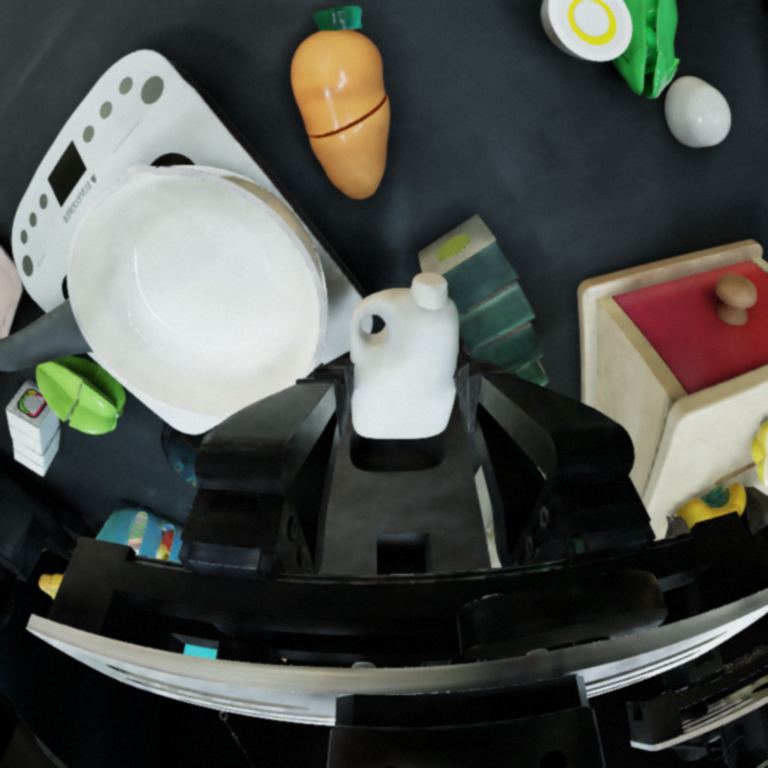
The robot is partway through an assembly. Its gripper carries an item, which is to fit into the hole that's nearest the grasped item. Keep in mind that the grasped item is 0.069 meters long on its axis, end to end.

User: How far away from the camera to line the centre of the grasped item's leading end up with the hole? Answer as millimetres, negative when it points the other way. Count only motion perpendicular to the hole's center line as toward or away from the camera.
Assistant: -1.8

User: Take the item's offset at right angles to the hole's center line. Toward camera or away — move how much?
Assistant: 1.8 mm toward the camera.

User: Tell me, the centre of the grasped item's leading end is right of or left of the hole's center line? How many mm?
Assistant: Right, 0.1 mm

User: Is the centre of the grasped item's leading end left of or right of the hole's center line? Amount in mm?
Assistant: Right, 0.1 mm

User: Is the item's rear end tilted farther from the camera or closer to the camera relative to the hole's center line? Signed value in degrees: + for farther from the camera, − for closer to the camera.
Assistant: -2

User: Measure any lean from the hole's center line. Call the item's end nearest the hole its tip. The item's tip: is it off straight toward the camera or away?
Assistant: Away, by 2°.

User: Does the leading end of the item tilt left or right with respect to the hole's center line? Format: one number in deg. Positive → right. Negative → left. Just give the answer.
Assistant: -1

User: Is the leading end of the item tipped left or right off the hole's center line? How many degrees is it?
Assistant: Left, 1 degree
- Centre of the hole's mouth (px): (397, 445)
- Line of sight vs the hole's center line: 40 degrees
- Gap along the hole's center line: 18.7 mm
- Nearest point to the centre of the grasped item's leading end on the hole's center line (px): (399, 418)
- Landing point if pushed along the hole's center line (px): (398, 443)
